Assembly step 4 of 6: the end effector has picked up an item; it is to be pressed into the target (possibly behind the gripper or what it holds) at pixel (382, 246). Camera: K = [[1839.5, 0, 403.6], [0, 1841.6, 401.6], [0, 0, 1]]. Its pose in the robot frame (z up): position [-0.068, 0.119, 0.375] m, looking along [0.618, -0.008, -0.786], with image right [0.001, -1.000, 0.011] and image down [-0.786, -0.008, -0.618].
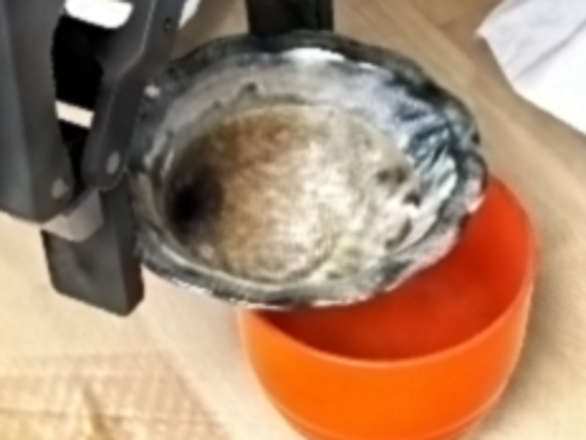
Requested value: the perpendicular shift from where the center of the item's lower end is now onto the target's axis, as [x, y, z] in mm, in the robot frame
[0.0, -21.3, 0.0]
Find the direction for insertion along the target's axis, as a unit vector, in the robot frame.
[0.00, 0.00, -1.00]
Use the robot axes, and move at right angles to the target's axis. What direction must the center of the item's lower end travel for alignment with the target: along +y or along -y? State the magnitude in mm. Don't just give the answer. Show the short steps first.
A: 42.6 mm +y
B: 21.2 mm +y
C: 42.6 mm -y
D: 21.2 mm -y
Move right ≈ 21.2 mm, along [0.04, -1.00, 0.00]
Move farther from the camera ≈ -0.9 mm, along [1.00, 0.04, 0.00]
y: 21.2 × -1.0 + -0.9 × 0.04 = -21.2 mm
Final answer: D
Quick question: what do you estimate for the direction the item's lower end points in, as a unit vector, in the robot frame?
[-0.01, 0.02, -1.00]
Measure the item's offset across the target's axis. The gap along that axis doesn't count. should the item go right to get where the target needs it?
yes
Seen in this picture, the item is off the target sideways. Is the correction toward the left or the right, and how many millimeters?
Toward the right, 21.2 mm
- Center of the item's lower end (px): (294, 243)
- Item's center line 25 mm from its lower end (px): (293, 168)
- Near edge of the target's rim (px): (387, 360)
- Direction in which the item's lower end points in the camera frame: [-0.03, 0.63, 0.78]
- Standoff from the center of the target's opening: 0.7 mm
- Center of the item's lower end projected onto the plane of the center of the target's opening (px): (295, 245)
